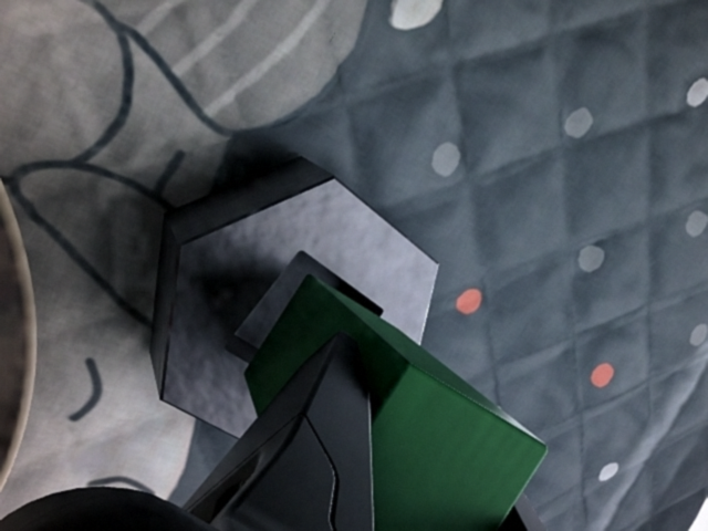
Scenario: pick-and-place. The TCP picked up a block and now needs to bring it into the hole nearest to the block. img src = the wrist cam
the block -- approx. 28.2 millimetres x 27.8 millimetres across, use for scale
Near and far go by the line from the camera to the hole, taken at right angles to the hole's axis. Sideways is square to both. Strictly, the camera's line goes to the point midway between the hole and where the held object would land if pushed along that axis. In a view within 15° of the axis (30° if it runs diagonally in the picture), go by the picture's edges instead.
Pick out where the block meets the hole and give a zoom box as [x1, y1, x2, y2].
[180, 101, 610, 531]
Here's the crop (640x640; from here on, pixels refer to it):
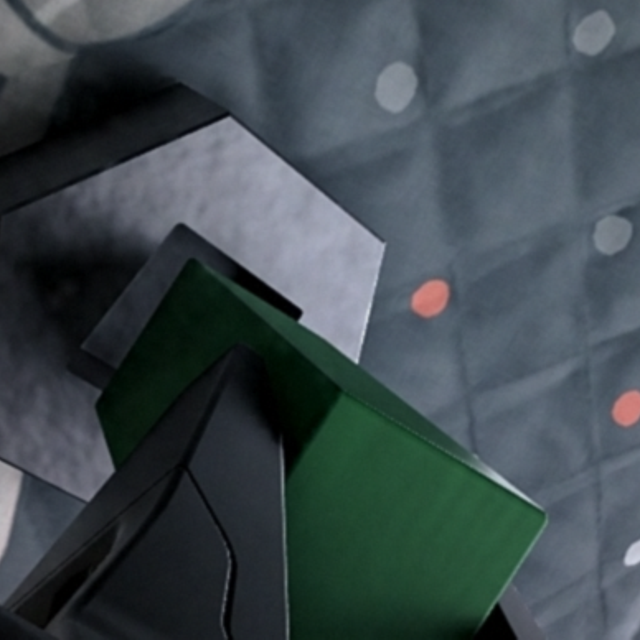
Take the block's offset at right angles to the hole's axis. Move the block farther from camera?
No
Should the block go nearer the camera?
Yes
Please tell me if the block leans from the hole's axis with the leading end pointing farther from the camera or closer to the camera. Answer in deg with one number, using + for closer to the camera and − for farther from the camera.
-12
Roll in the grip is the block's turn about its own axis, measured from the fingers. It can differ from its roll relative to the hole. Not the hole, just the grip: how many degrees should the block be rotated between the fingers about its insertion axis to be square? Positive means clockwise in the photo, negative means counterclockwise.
6°
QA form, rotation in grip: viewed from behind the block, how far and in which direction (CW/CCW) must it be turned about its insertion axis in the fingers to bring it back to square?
6° CW
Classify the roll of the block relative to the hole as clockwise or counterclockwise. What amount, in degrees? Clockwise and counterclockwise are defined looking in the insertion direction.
counterclockwise, 4 degrees
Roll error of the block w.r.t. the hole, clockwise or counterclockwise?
counterclockwise
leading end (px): (212, 372)
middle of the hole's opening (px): (189, 339)
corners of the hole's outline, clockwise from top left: (179, 220), (305, 312), (198, 447), (63, 368)
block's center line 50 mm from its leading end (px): (311, 502)
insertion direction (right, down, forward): [-0.37, -0.32, 0.87]
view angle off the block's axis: 21 degrees
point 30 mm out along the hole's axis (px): (256, 427)
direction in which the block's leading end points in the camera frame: [-0.26, -0.17, 0.95]
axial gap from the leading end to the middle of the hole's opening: 6.3 mm
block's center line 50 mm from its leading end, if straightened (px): (354, 560)
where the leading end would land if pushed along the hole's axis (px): (200, 355)
